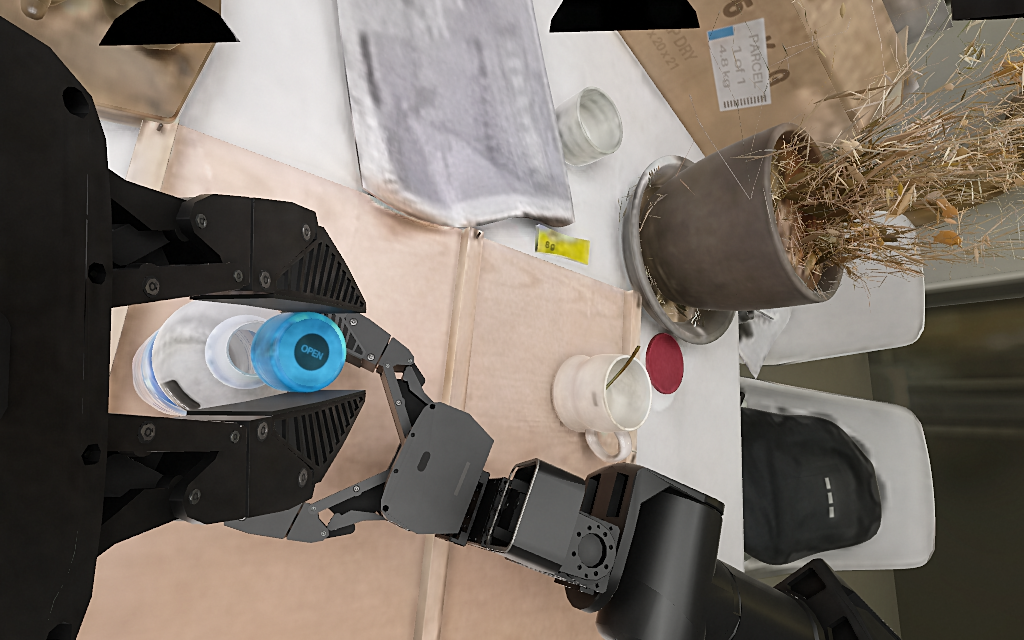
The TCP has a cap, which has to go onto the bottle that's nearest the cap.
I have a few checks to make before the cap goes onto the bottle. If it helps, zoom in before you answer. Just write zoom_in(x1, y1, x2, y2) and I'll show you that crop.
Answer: zoom_in(170, 260, 370, 460)
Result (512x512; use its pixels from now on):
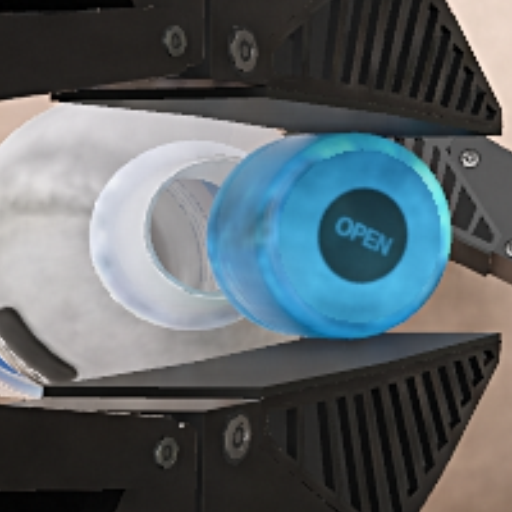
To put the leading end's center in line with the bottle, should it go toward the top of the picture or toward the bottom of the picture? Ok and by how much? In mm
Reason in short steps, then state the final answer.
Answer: Leading end at [308, 234], bottle at [221, 228]
Gap along the axis ≈ 26.6 mm
Pushed straight on, it lands at [259, 245]
Its miss has a component of 15.6 px toward the bottom of the picture
Scale that way ≈ 5.94 px/mm
Offset = 15.6 / 5.94 = 2.6 mm
Final answer: 2.6 mm up
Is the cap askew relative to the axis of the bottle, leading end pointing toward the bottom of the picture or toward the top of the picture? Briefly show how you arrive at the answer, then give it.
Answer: Leading end at [308, 234]
10 mm back along its center line: [340, 235]
If it were straight, that would be at [328, 230]
The difference has a component of 4.2 px toward the bottom of the picture
At about 6.7 px/mm, that's 4.2 / 6.7 = 0.6 mm
Its rear end leans asin(0.6 / 10) = 3° that way, so its leading end points toward the top of the picture
Final answer: up
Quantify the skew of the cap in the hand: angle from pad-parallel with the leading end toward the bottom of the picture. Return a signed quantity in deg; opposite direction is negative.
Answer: 0
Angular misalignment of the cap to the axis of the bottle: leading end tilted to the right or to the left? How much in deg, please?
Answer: 10° left
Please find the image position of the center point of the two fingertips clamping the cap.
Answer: [416, 234]
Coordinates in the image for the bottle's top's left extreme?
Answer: [137, 223]
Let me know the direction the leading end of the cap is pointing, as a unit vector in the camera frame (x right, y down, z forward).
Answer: [-0.76, 0.03, 0.65]
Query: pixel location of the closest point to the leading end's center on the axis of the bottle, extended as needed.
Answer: [267, 215]
